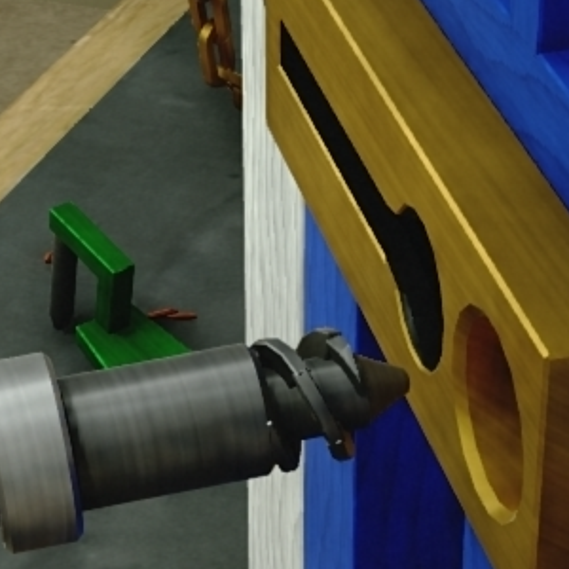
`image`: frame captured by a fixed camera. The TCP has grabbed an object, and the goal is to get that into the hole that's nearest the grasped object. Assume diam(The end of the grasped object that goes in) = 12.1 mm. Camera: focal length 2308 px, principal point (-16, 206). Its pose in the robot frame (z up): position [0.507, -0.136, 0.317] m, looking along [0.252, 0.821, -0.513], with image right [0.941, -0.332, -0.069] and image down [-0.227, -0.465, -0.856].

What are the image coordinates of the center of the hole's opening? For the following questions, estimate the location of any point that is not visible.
(490, 413)
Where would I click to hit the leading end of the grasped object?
(408, 379)
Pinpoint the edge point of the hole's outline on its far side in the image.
(462, 416)
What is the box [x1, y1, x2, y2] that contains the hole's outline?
[459, 315, 524, 512]
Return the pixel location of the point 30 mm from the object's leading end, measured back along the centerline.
(78, 442)
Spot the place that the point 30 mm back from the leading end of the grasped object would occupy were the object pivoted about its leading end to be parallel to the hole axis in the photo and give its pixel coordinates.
(77, 425)
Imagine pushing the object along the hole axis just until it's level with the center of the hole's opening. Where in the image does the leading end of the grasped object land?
(483, 369)
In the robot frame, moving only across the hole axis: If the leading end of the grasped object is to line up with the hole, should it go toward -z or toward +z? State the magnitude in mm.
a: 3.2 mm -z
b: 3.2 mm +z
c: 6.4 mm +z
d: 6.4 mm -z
a
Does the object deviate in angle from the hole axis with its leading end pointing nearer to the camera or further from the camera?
Nearer
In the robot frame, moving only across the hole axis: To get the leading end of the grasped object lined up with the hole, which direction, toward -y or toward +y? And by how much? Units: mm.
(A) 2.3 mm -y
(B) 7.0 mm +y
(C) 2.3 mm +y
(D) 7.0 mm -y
A
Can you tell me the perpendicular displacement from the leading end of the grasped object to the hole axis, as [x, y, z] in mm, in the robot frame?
[-0.5, -2.3, -3.2]
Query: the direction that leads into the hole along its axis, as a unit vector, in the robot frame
[0.98, -0.20, 0.00]
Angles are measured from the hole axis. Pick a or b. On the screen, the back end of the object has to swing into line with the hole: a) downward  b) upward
b
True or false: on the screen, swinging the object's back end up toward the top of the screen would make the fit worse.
False
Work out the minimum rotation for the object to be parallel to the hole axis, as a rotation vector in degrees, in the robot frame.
[1, 4, 0]
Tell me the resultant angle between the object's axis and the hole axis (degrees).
4°
